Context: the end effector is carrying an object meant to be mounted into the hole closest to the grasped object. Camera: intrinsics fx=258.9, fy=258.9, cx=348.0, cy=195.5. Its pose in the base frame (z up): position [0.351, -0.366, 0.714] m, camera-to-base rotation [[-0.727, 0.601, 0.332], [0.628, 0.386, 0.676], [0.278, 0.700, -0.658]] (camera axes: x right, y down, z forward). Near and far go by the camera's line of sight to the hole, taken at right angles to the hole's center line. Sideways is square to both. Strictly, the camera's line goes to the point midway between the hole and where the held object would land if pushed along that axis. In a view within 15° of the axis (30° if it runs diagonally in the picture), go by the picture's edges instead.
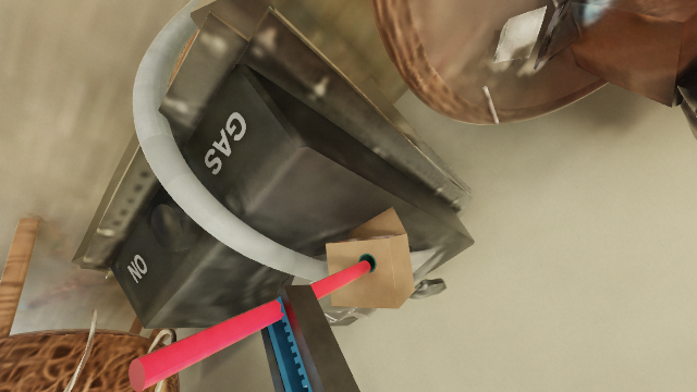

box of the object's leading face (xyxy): [358, 260, 370, 273]
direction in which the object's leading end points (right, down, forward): [0.45, 0.06, 0.89]
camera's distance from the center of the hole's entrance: 20.9 cm
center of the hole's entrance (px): (367, 263)
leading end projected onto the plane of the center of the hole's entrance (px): (366, 266)
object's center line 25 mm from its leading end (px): (350, 273)
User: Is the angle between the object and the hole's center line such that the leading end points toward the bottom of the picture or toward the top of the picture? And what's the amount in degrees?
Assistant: 1° up
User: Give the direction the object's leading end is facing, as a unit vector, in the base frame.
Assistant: [0.00, 0.91, -0.42]
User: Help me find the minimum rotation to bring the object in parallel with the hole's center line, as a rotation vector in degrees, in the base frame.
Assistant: [1, 0, 0]
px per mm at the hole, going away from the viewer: 1.2
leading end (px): (364, 267)
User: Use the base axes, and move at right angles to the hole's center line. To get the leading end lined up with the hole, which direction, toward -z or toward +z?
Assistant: -z
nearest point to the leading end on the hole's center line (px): (365, 263)
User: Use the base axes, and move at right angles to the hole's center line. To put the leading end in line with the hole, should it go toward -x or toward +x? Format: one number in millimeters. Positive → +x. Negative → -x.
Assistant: -2.4
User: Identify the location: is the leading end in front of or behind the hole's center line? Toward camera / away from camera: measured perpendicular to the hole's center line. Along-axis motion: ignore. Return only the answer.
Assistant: behind
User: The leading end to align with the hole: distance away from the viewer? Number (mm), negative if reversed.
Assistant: -2.1
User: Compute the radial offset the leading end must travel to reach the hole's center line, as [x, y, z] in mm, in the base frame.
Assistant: [-2.4, -0.6, -1.4]
